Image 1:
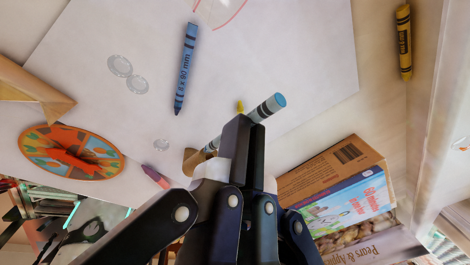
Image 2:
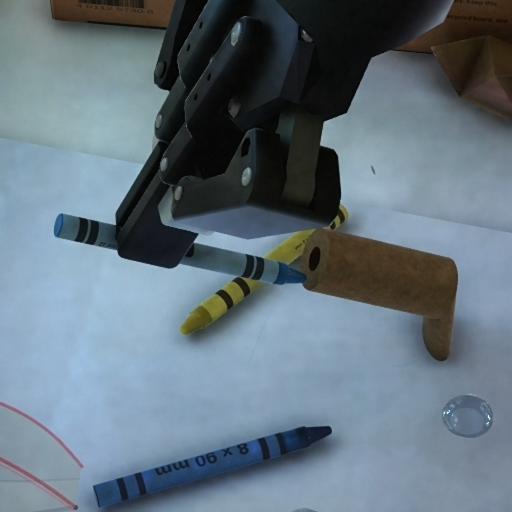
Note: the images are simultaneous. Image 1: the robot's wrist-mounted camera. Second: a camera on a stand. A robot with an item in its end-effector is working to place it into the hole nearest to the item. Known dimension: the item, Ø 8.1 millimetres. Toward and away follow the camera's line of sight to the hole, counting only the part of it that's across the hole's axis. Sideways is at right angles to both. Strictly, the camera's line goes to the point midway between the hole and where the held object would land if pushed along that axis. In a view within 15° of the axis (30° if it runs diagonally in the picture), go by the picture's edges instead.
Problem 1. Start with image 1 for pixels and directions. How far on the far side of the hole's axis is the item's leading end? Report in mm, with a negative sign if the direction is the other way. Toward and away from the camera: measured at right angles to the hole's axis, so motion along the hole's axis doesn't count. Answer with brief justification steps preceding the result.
Image 1: leading end at x=204, y=151, hole at x=209, y=157
Image 2: leading end at x=306, y=279, hole at x=314, y=258
Let g be the gap along the axis, d the offset away from image 1's camera, and s the offset downward in image 1
s ≈ -7.6 mm
In image 1 it looks -1.5 mm out along the axis: 0.48 g + 0.88 d + 0.05 s = -1.5
In image 2 it looks 1.3 mm out along the axis: 0.91 g + 0.42 d + 0.01 s = 1.3
Solving: g = 2.8 mm, d = -2.8 mm
=> -2.8
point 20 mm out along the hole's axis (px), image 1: x=219, y=152
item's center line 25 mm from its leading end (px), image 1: x=217, y=142
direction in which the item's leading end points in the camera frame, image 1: [-0.55, 0.36, 0.76]
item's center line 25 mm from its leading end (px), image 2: x=240, y=265
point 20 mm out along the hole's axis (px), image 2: x=262, y=246
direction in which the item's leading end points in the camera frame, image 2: [0.90, 0.20, 0.40]
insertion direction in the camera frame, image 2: [0.90, 0.20, 0.39]
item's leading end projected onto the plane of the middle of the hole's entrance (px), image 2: x=313, y=280
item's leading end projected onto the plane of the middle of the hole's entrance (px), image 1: x=203, y=152
